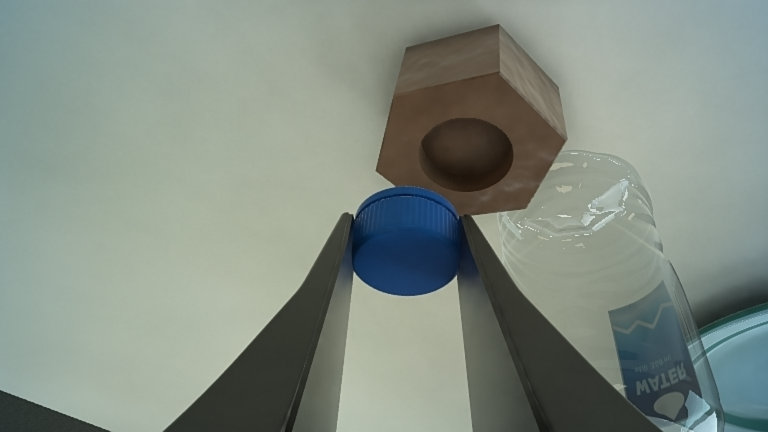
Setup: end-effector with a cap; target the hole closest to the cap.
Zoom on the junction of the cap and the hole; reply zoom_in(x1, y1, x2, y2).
zoom_in(250, 0, 600, 350)
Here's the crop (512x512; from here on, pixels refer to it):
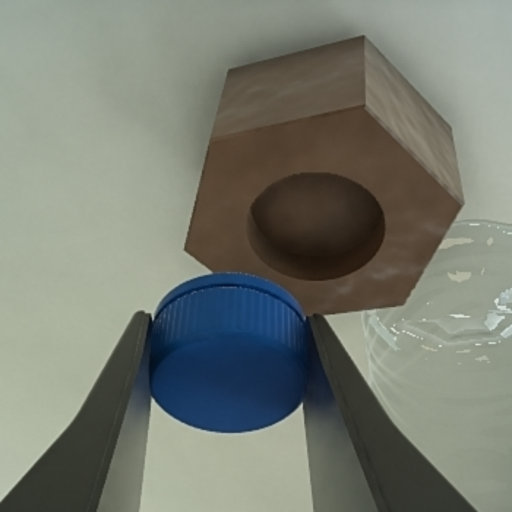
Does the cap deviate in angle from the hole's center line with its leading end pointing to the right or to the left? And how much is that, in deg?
left, 6°
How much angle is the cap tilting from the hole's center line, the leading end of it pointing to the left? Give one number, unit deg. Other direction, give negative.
6
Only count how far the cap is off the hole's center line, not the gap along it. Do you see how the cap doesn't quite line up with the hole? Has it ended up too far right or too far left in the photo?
It's ended up too far left.
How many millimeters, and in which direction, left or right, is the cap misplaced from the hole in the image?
15.4 mm, left
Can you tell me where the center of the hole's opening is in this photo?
(314, 230)
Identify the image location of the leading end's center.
(229, 328)
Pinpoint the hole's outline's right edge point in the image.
(384, 237)
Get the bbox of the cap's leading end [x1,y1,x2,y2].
[152, 272, 306, 377]
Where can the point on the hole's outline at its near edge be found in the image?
(323, 172)
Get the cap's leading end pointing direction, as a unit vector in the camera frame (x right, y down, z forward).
[0.06, -0.71, 0.70]
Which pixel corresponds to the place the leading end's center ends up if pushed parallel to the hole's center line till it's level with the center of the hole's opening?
(247, 223)
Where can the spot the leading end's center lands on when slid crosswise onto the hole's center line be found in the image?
(307, 337)
